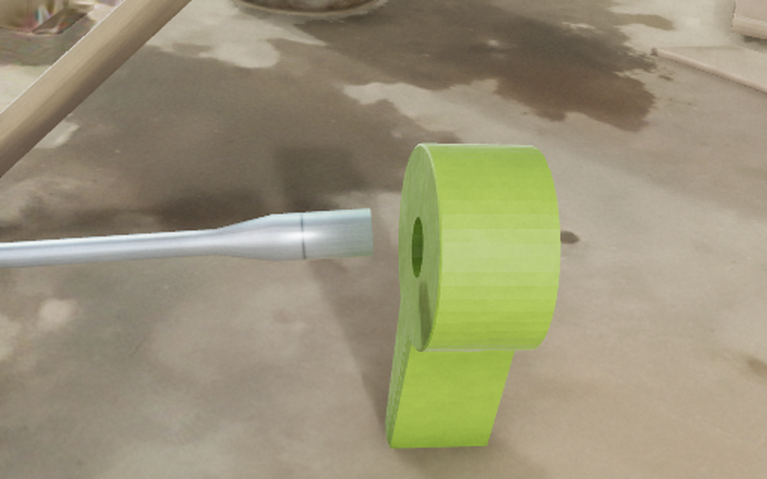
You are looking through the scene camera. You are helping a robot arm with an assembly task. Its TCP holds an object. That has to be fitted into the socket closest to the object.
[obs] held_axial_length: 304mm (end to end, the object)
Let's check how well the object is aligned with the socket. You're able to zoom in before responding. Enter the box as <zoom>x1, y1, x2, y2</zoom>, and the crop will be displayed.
<zoom>180, 70, 450, 340</zoom>
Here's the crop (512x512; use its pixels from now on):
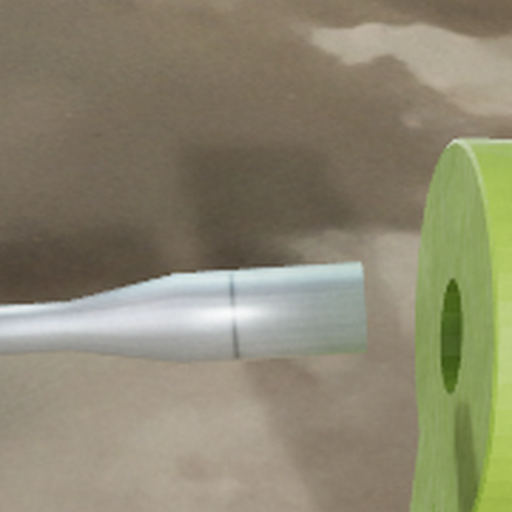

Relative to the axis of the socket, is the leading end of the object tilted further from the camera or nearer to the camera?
nearer

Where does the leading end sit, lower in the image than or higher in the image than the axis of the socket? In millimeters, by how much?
4.7 mm higher

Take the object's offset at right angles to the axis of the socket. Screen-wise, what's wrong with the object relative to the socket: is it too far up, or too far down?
It's too far up on the screen.

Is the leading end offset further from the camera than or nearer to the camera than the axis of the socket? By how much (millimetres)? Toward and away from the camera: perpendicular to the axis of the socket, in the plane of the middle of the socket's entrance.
Can't tell exactly from this view: somewhere between 1.0 mm nearer and 9.0 mm further. A closer look or another angle would help.

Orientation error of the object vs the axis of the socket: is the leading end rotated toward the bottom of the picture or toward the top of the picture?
up

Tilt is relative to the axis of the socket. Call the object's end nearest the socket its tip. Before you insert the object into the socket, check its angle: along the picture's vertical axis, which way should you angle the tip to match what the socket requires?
Down
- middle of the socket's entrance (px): (451, 336)
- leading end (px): (365, 307)
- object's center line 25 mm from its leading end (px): (211, 320)
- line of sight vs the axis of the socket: 78°
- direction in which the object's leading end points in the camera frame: [1.00, -0.09, 0.02]
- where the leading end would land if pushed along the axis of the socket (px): (447, 307)
